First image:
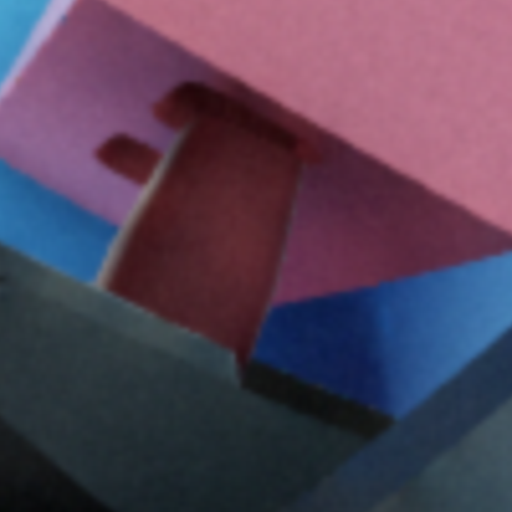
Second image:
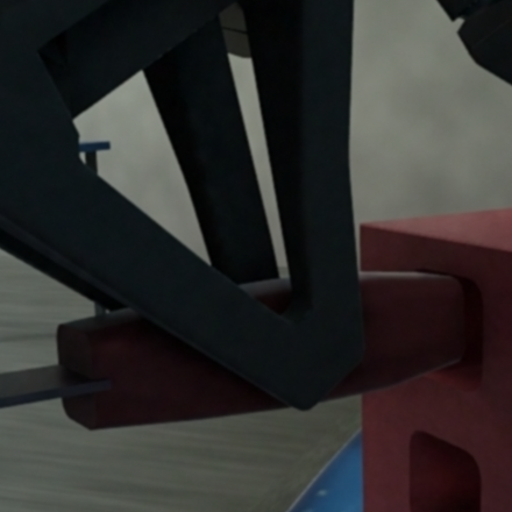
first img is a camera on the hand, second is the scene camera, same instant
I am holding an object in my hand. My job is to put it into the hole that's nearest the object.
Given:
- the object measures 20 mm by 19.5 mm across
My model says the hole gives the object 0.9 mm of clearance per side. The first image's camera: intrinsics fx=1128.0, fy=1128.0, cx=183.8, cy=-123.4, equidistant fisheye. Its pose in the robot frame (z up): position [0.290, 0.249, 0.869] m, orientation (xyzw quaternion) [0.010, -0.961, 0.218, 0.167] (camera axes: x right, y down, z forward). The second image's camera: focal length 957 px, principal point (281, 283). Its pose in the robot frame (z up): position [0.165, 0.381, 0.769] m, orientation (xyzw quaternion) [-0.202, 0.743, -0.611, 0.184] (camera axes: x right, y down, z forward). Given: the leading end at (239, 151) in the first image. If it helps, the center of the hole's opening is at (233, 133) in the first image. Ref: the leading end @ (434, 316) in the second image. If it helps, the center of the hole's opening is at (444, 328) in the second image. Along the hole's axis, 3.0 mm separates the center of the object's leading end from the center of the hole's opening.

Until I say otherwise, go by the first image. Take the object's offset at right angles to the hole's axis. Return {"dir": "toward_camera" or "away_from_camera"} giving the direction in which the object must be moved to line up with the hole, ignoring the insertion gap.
{"dir": "away_from_camera"}
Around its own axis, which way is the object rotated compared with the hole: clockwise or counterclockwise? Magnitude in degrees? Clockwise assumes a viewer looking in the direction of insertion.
4° counterclockwise
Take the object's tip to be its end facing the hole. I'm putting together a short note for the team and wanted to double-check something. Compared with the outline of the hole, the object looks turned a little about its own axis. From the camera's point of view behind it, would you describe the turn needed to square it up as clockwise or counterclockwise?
Clockwise
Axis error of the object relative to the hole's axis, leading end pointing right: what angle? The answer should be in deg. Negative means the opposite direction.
-3
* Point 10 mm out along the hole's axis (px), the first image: (204, 196)
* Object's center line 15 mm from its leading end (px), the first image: (198, 251)
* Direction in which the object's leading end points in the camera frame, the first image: [0.37, -0.77, 0.53]
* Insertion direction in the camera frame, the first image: [0.41, -0.75, 0.52]
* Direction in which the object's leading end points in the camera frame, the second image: [0.85, -0.11, 0.52]
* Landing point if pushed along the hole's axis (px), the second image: (447, 314)
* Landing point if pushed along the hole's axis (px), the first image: (247, 132)
